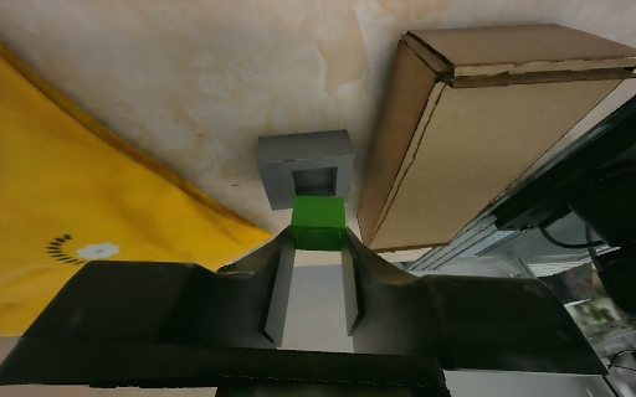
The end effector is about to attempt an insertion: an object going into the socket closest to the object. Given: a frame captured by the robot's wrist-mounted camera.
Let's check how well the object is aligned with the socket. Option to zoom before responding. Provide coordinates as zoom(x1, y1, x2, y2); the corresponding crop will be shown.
zoom(240, 130, 390, 280)
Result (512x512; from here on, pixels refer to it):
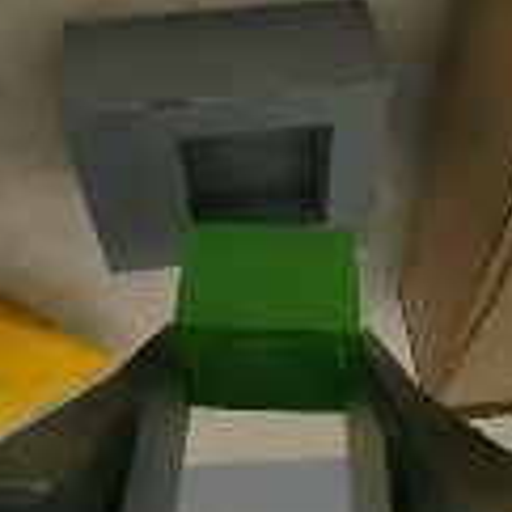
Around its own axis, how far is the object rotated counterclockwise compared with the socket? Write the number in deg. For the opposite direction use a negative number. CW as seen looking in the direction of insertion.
-2
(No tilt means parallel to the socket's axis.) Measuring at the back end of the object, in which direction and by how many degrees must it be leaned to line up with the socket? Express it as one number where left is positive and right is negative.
-8°
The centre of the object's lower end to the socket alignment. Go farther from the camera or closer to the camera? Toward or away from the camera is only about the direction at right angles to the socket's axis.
Farther
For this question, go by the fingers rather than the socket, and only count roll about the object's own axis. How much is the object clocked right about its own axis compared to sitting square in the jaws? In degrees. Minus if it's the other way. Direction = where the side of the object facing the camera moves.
2
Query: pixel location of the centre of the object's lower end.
(269, 274)
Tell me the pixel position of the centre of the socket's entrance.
(255, 185)
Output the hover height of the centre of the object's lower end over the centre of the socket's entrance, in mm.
26.6
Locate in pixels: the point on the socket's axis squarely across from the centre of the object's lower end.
(269, 281)
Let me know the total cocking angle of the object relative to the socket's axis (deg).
9
